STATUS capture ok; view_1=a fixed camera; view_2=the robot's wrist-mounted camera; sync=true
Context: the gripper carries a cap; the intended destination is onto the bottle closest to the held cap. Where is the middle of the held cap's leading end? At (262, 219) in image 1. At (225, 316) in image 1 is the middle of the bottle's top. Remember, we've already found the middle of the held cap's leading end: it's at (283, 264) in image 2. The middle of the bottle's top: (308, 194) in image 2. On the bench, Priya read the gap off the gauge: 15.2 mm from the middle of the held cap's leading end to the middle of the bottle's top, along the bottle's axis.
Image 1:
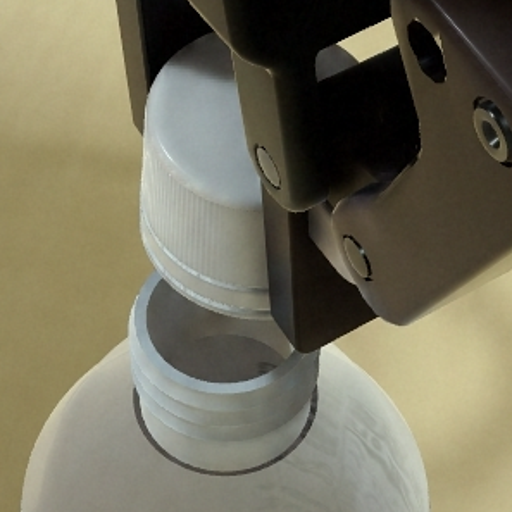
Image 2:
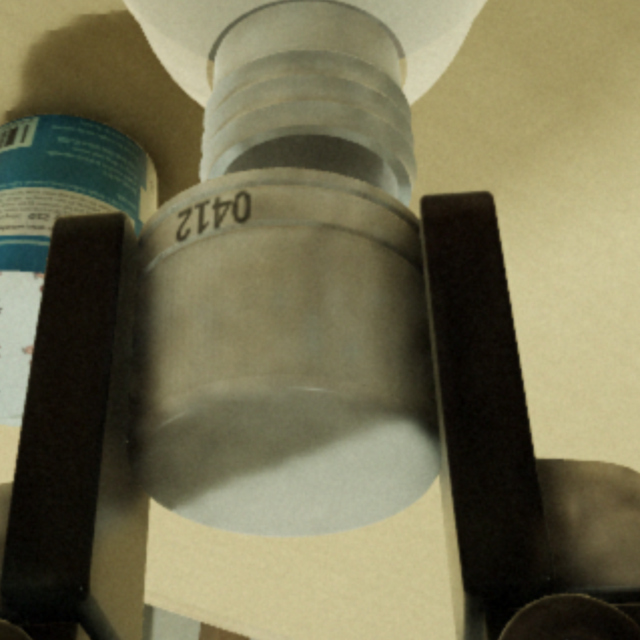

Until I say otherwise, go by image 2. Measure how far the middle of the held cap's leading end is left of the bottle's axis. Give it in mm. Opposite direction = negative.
2.8

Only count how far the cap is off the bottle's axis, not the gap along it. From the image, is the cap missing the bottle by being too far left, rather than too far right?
Yes

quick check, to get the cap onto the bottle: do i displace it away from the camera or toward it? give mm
away from the camera, 6.8 mm

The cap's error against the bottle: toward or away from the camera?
Toward
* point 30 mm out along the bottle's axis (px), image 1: (224, 184)
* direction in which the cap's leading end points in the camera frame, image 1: [-0.06, 0.55, 0.83]
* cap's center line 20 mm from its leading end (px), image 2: (284, 438)
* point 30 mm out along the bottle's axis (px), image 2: (311, 424)
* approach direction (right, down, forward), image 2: [0.02, -0.68, 0.73]
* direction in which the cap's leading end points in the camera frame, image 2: [0.02, -0.68, 0.73]
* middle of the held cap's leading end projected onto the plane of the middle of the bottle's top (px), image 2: (284, 157)
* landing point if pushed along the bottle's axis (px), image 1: (261, 283)
